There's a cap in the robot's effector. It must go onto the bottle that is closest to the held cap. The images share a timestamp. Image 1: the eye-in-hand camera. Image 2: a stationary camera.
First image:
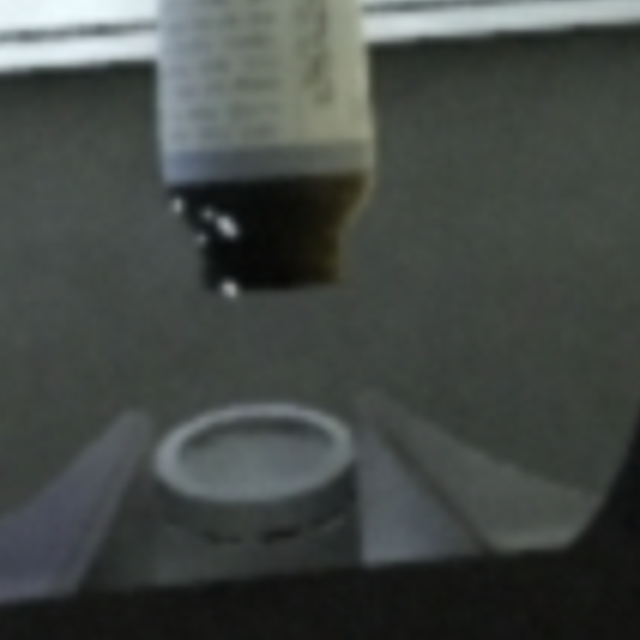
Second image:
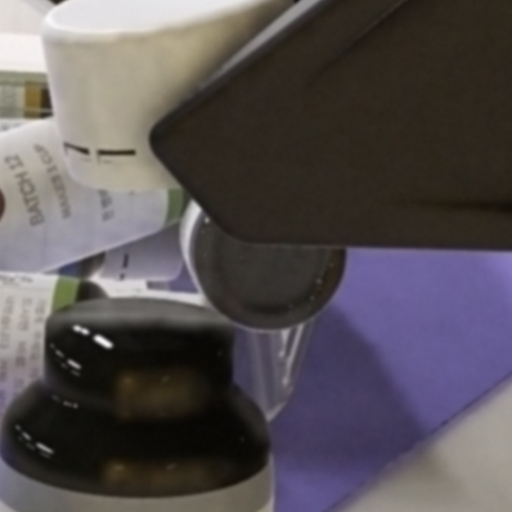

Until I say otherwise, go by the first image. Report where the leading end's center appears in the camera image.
[255, 449]
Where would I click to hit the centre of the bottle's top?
[274, 283]
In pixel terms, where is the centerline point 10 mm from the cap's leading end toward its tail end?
[261, 558]
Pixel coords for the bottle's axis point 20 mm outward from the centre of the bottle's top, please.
[286, 501]
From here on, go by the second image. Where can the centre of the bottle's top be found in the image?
[141, 325]
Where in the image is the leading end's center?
[191, 149]
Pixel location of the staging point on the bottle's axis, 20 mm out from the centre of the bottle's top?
[153, 94]
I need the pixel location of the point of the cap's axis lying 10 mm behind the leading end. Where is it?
[170, 36]
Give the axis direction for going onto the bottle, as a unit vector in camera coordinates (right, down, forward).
[-0.07, 0.98, 0.19]
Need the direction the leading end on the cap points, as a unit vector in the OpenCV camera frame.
[0.15, 0.96, 0.25]
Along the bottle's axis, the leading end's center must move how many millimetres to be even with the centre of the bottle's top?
15 mm
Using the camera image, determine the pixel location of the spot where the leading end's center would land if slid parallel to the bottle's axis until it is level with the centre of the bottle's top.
[182, 314]
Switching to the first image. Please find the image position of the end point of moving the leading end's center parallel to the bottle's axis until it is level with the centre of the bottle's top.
[247, 288]
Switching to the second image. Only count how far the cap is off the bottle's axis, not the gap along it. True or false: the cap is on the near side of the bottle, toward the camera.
False
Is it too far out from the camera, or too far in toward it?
Too far out from the camera, 4 mm.
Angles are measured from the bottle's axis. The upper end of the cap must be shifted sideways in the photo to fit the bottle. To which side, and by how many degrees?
Right, 13°
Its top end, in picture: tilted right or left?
left
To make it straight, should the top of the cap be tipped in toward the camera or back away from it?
It should be tipped 3 degrees back away from the camera.
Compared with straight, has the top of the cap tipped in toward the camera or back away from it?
It has tipped 3 degrees in toward the camera.
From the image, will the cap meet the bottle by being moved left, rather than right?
Yes
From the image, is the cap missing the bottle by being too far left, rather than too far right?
No
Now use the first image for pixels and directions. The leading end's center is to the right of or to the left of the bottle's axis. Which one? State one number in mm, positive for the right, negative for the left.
-3
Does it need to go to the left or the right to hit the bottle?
right
